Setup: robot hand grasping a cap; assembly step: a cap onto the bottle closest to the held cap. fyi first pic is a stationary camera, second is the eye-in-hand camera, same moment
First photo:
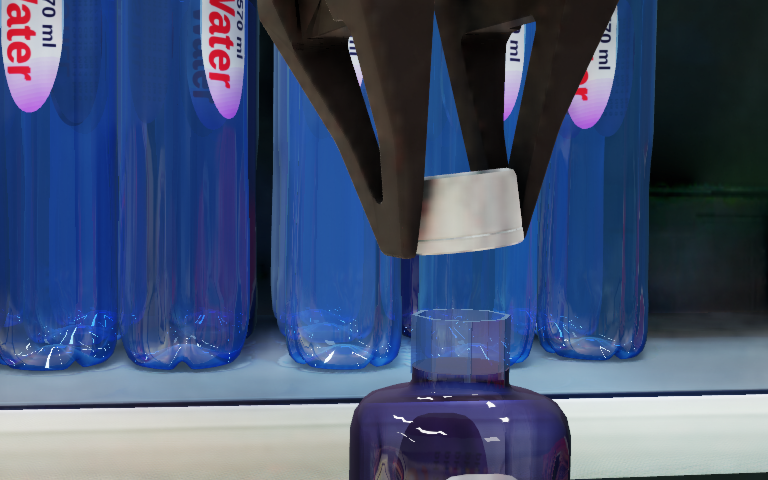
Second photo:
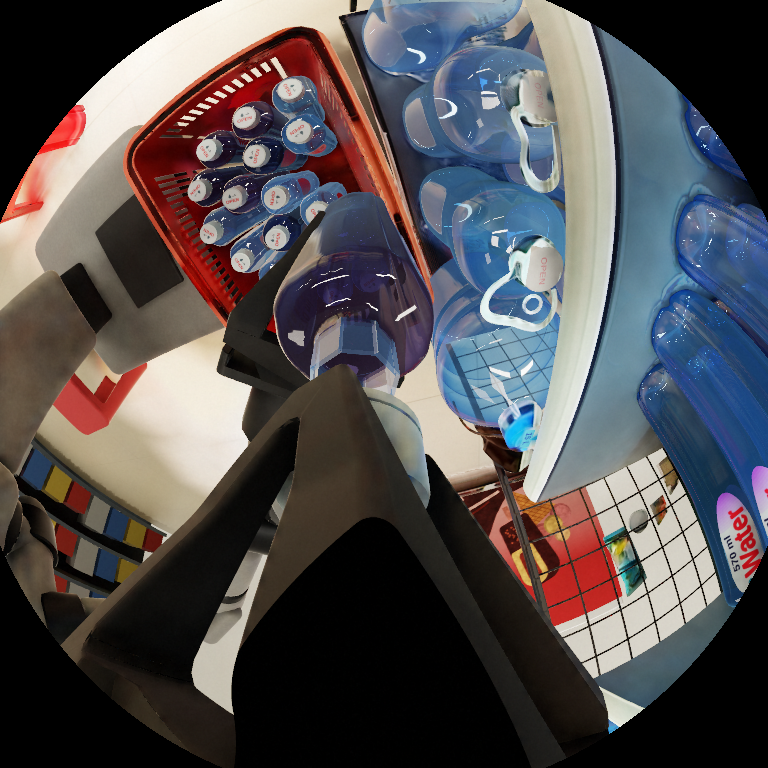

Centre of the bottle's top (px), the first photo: (461, 314)
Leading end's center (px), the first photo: (463, 246)
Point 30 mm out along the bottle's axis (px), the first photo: (463, 202)
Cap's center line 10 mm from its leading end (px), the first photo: (459, 209)
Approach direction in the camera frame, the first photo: [-0.01, 1.00, 0.05]
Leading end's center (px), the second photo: (354, 437)
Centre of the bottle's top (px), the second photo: (353, 384)
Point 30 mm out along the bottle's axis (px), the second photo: (354, 481)
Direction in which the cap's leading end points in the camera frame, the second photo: [-0.03, -0.60, 0.80]
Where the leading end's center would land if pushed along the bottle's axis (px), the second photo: (354, 385)
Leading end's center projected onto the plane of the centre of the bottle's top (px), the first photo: (462, 314)

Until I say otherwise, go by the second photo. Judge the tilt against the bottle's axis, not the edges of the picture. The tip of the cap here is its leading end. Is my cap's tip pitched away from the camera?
Yes.

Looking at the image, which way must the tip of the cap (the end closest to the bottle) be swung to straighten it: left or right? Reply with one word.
left

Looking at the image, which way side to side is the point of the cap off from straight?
Right

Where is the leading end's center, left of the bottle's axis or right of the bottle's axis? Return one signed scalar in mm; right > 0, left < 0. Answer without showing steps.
0.3

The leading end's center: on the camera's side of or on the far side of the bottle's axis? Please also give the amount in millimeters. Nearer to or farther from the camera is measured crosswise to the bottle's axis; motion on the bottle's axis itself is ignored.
0.2 mm to the far side
